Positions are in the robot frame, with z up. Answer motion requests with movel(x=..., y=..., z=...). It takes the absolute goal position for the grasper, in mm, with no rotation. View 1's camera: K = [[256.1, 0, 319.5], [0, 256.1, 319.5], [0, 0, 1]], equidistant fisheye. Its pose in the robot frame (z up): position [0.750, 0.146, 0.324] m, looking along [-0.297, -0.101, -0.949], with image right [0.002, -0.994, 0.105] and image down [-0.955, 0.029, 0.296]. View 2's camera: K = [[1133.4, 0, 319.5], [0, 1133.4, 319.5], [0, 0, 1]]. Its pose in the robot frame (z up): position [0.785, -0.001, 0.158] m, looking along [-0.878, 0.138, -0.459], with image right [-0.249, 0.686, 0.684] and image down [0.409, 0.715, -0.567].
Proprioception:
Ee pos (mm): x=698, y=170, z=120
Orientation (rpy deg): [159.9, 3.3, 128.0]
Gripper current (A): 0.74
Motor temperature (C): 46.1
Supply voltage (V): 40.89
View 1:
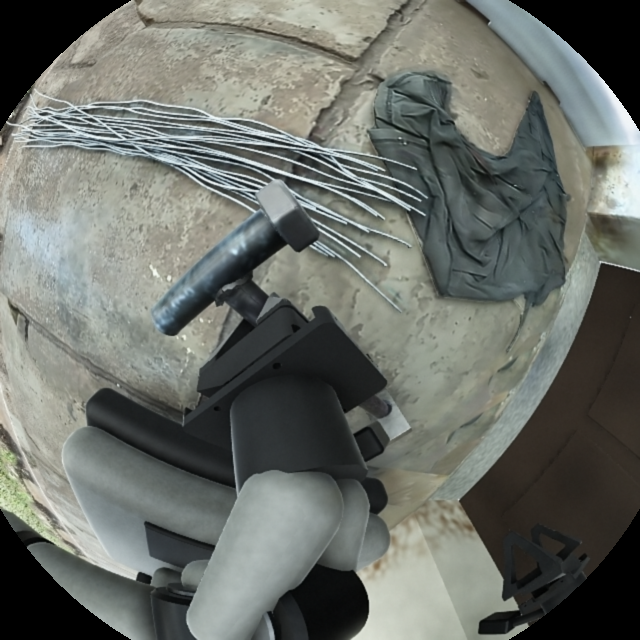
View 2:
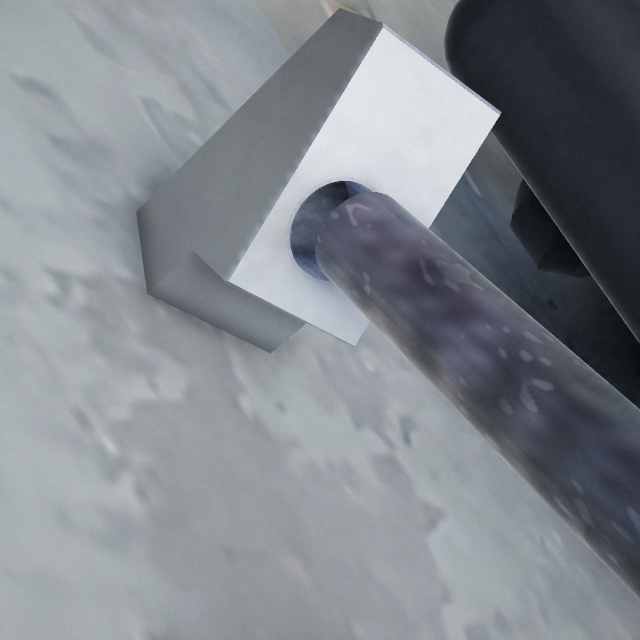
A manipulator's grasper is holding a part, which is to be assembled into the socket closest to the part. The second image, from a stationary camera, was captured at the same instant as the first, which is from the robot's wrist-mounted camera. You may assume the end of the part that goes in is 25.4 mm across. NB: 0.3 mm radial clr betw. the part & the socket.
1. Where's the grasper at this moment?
x=698, y=170, z=120
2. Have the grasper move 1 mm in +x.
movel(x=699, y=170, z=120)
